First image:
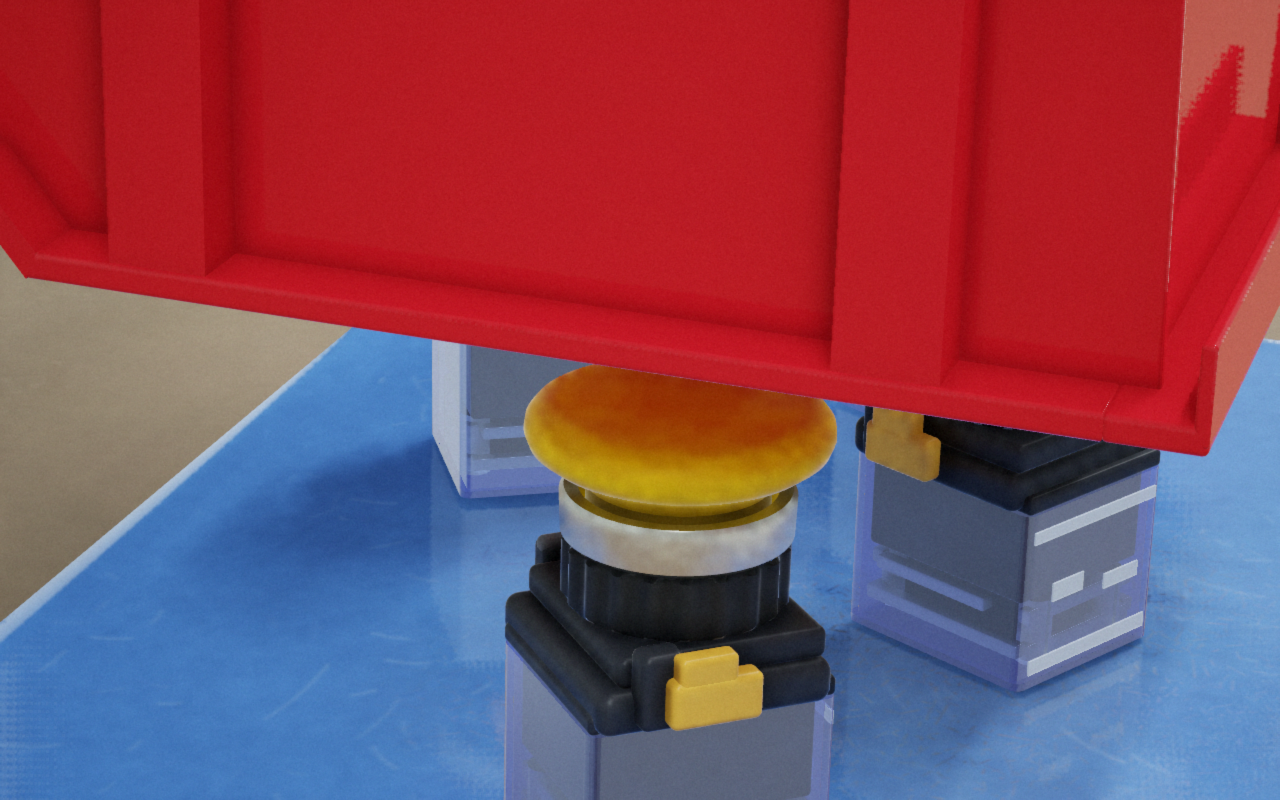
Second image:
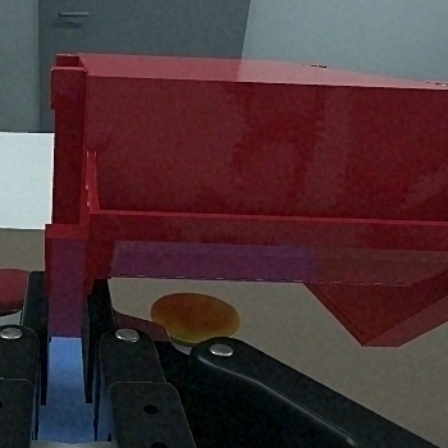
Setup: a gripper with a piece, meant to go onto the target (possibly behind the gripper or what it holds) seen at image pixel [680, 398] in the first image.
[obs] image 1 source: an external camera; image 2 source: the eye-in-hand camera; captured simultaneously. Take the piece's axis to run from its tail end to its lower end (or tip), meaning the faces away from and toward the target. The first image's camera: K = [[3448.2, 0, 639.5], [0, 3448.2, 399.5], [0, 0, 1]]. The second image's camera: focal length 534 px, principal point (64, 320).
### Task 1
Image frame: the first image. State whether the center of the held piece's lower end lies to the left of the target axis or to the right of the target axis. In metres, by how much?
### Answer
right, 0.0053 m
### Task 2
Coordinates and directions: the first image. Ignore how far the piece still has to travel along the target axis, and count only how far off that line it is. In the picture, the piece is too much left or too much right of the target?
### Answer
Too much right
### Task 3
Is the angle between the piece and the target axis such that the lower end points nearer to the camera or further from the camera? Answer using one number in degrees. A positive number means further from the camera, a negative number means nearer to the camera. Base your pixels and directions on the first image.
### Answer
+1.1
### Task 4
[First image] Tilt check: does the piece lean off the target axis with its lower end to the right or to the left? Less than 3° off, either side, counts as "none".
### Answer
none
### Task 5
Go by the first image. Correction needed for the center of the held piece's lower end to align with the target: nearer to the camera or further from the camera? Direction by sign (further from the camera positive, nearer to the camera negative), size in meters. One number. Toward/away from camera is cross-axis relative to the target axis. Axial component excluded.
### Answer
-0.0082
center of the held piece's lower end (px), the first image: (728, 210)
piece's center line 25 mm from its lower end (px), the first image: (735, 20)
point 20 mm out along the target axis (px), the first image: (685, 249)
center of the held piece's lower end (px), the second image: (180, 258)
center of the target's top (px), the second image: (196, 308)
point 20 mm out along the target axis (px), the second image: (202, 266)
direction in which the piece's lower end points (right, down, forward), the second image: [-0.04, 0.88, 0.48]
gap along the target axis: 0.0225 m
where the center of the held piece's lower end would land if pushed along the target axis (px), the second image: (173, 305)
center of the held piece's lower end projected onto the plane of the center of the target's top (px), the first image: (722, 376)
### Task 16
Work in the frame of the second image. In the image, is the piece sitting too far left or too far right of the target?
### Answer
Left
